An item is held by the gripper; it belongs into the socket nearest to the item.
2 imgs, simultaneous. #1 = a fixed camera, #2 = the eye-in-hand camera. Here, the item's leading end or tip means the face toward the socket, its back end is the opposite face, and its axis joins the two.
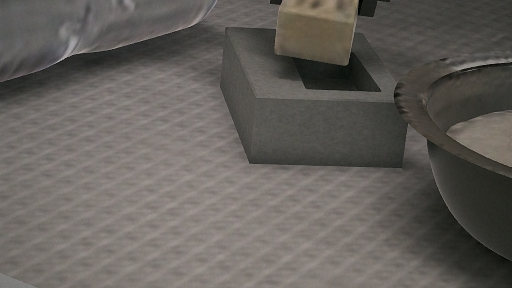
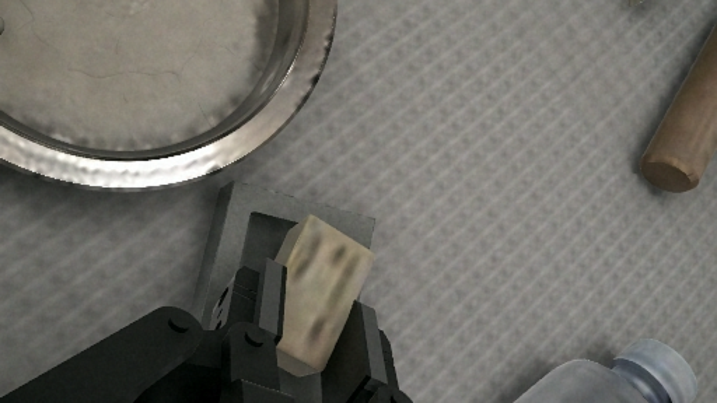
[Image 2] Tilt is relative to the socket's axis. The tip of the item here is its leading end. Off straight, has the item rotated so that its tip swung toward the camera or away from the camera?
Toward the camera
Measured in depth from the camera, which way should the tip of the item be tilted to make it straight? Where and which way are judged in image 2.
Away from the camera
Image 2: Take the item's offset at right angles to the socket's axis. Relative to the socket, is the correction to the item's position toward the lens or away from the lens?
Toward the lens
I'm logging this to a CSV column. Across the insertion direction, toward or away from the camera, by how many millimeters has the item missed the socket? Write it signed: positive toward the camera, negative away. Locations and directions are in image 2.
-4
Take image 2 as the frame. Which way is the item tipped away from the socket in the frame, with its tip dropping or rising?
dropping
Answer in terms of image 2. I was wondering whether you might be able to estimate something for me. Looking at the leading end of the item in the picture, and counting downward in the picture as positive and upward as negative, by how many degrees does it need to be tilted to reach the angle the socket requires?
-13°
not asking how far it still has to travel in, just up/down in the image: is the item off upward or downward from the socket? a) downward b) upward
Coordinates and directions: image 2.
a
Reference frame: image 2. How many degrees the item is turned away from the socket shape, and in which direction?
17° clockwise
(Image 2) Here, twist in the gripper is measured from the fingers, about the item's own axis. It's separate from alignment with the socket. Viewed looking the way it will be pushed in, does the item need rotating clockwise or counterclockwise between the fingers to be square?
counterclockwise
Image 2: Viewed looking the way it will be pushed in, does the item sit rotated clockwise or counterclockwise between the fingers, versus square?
clockwise
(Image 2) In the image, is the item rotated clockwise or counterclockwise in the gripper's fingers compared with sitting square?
clockwise
